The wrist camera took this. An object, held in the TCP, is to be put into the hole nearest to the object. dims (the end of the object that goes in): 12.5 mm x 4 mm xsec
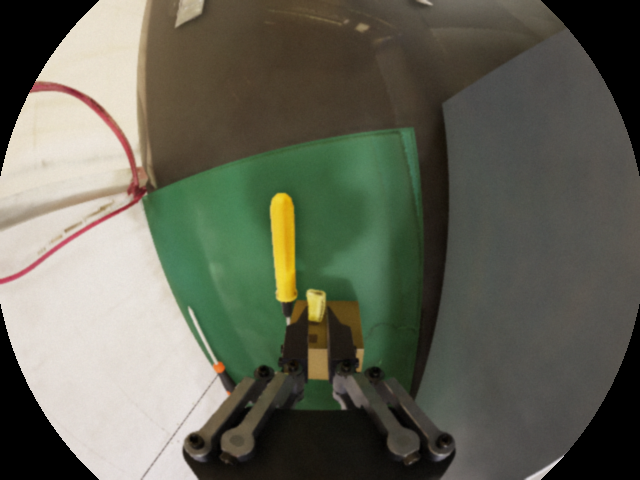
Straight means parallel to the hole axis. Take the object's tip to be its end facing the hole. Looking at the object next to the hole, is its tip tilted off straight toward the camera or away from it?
Its tip is tilted off away from the camera.

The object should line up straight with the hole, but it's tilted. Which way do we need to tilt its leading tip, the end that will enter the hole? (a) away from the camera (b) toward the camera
b

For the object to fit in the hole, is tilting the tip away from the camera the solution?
No

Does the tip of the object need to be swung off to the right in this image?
Yes.

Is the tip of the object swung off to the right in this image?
No.

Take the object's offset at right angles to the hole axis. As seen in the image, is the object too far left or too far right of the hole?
Too far right

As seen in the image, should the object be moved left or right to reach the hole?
Left

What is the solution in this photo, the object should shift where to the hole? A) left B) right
A
